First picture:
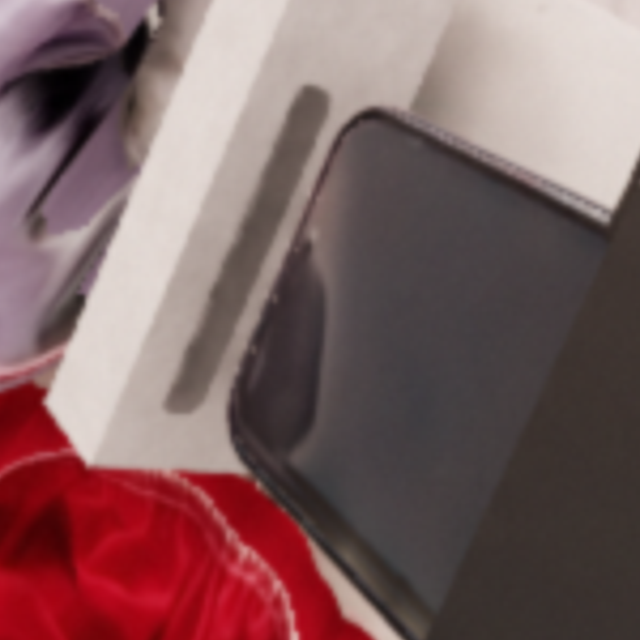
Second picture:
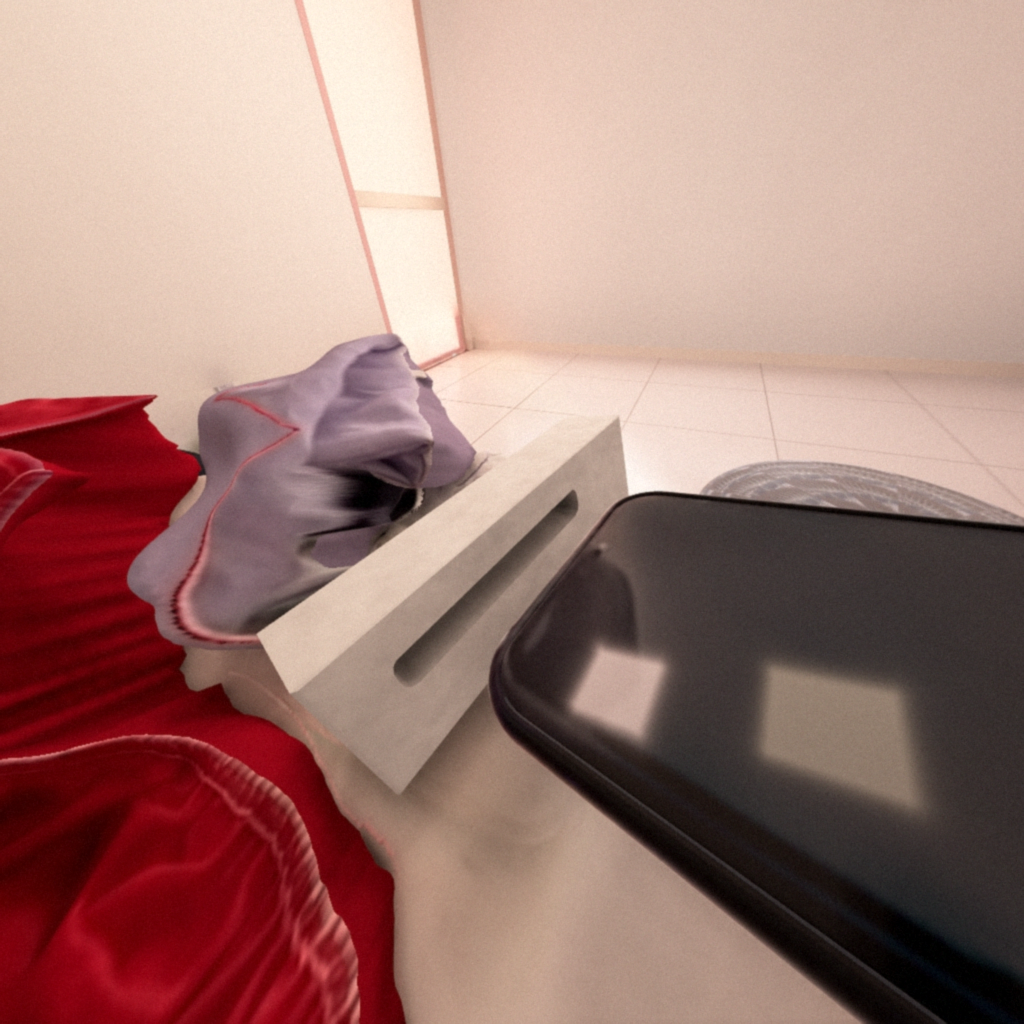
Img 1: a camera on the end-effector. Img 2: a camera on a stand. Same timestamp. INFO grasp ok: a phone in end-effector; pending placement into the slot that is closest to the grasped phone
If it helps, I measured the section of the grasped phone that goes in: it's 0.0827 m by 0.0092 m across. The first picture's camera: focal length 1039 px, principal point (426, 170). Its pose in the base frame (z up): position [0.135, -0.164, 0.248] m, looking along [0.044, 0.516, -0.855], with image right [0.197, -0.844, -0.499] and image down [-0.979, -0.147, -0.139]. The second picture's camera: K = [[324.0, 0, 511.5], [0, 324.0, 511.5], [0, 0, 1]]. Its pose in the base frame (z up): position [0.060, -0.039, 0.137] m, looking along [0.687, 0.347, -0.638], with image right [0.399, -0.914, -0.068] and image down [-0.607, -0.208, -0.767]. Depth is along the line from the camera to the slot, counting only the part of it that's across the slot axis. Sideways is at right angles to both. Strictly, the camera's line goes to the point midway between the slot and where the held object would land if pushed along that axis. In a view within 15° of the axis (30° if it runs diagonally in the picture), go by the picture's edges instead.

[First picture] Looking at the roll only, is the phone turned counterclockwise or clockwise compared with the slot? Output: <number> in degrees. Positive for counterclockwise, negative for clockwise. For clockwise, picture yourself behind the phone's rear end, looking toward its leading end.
+0.8
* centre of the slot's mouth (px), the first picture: (248, 253)
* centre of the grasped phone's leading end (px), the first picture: (291, 263)
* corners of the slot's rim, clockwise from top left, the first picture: (301, 80), (336, 94), (197, 416), (159, 412)
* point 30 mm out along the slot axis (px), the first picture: (315, 309)
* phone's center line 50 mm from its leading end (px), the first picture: (432, 371)
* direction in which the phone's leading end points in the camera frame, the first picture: [-0.61, -0.33, 0.71]
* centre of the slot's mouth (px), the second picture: (509, 568)
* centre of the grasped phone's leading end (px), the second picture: (564, 570)
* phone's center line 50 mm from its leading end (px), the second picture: (797, 641)
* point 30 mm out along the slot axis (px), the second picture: (597, 598)
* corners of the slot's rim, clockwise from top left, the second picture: (388, 667), (575, 487), (580, 510), (408, 694)
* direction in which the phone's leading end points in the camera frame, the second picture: [-0.74, -0.14, 0.65]
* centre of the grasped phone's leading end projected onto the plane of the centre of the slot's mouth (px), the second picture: (518, 556)
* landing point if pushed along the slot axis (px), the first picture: (253, 233)
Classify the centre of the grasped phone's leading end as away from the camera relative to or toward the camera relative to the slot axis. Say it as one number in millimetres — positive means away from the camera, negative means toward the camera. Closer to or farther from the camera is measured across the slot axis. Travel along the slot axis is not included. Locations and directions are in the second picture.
+2.5
